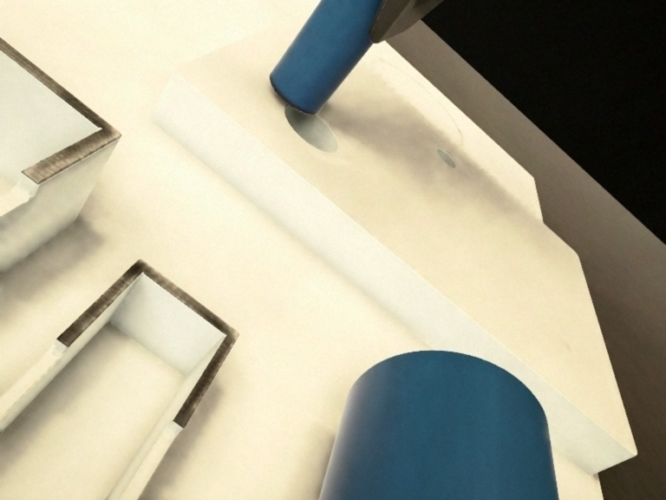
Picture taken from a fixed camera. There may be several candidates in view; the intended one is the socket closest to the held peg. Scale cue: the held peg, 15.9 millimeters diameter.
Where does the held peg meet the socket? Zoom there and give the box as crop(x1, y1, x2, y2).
crop(190, 0, 420, 230)
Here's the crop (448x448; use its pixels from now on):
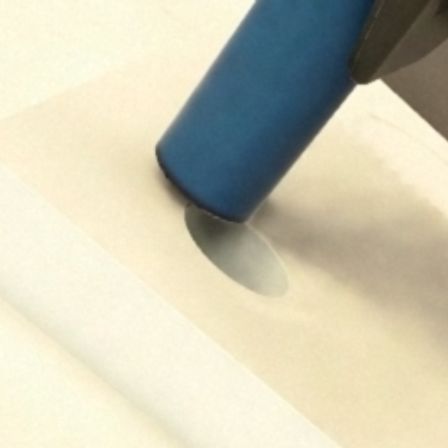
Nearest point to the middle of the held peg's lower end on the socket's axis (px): [248, 237]

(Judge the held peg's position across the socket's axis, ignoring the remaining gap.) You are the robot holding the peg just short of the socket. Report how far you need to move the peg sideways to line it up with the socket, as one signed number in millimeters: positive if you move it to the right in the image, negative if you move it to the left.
+9.1 mm

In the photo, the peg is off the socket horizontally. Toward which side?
The left side
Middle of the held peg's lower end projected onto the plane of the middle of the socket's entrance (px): [193, 195]
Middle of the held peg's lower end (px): [202, 183]
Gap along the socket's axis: 2.2 mm
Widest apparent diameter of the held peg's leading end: 121 px
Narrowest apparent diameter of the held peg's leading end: 47 px
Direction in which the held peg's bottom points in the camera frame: [-0.60, 0.59, 0.54]
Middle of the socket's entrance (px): [239, 248]

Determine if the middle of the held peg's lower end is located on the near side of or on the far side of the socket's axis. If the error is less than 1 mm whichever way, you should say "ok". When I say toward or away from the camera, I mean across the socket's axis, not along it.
Far side
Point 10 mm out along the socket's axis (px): [283, 193]
